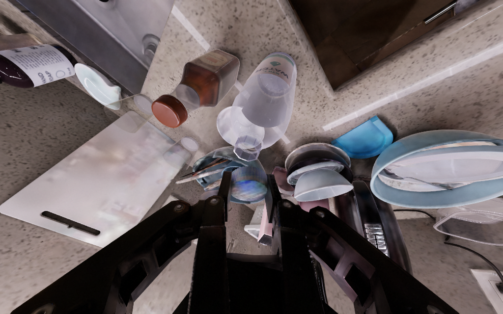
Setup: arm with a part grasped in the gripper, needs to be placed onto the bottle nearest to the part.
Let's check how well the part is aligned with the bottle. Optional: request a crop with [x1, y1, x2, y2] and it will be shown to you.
[200, 120, 300, 220]
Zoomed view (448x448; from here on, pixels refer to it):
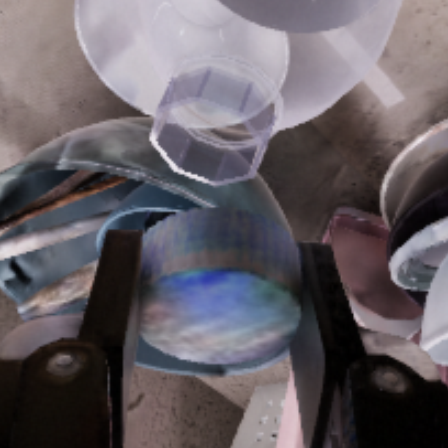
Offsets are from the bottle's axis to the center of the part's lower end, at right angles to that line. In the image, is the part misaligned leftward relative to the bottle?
No
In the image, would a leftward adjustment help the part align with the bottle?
Yes
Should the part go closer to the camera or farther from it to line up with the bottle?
Closer
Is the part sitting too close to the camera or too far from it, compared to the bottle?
Too far
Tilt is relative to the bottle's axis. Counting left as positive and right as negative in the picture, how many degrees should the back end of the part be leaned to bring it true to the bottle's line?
13°
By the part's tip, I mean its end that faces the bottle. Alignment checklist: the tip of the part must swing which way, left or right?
right
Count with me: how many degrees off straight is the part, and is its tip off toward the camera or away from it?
6 degrees, away from the camera.
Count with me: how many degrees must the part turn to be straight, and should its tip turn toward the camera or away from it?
6 degrees, toward the camera.
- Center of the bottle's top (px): [206, 143]
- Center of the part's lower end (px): [218, 260]
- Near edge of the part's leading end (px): [238, 206]
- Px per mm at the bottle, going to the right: 4.4
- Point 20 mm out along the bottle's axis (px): [180, 209]
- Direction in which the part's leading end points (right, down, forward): [0.01, -0.69, 0.72]
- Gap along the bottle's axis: 27.2 mm
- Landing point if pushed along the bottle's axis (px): [248, 165]
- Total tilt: 14 degrees
